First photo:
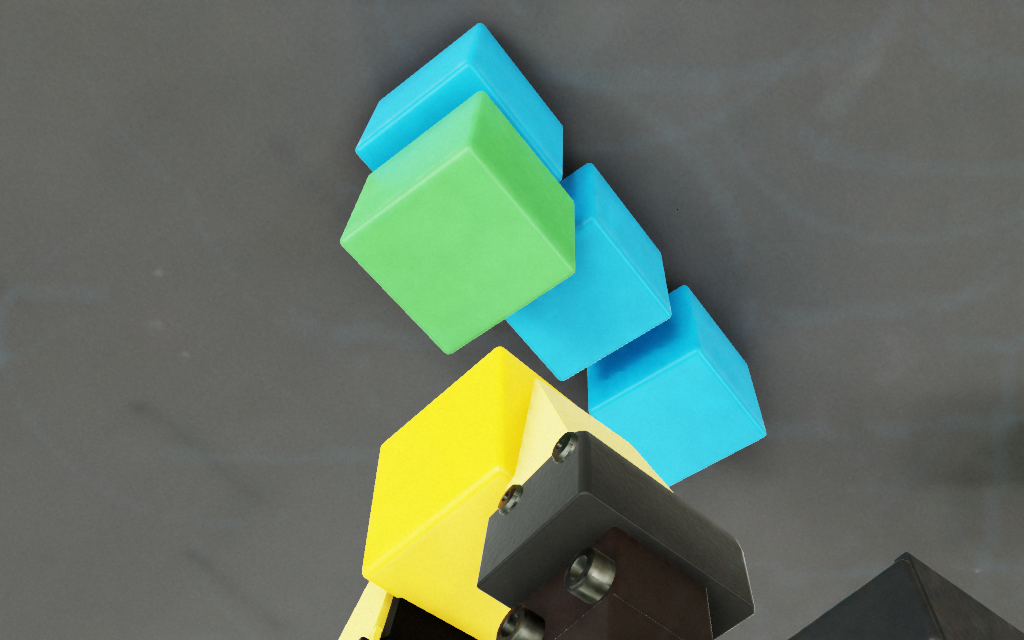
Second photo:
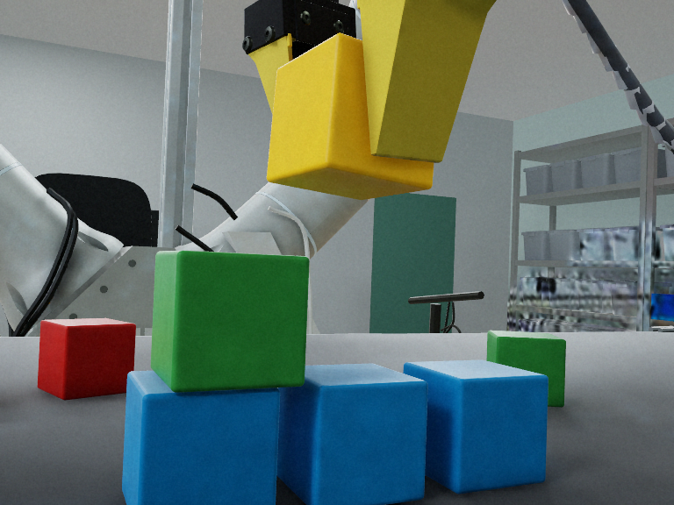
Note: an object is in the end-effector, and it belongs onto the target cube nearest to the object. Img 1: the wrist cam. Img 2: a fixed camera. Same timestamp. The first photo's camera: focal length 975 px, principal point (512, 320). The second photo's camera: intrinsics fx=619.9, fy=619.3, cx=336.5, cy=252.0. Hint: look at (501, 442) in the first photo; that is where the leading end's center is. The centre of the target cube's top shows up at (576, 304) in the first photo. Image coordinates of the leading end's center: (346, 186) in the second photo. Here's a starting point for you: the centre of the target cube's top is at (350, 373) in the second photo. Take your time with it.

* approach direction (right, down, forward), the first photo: [0.05, -0.52, 0.85]
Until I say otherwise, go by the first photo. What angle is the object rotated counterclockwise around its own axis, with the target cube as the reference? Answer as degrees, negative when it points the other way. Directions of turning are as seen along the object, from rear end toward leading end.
8
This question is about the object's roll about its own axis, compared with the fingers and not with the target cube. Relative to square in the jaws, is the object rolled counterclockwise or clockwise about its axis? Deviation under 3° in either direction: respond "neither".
clockwise
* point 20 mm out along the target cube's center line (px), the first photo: (577, 356)
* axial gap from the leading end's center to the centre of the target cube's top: 48 mm
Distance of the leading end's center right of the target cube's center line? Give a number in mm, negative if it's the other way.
-13
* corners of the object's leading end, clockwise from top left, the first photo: (378, 444), (499, 341), (624, 440), (503, 530)
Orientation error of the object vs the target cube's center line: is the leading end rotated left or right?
left
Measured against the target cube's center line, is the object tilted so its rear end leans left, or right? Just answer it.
right
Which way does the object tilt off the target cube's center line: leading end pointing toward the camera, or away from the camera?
toward
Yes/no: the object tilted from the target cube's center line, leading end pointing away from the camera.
no
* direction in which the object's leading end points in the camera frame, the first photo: [-0.01, -0.55, 0.84]
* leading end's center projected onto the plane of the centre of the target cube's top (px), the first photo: (514, 302)
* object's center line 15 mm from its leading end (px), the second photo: (351, 126)
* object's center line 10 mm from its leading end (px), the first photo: (501, 482)
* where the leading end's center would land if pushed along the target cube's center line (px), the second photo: (339, 381)
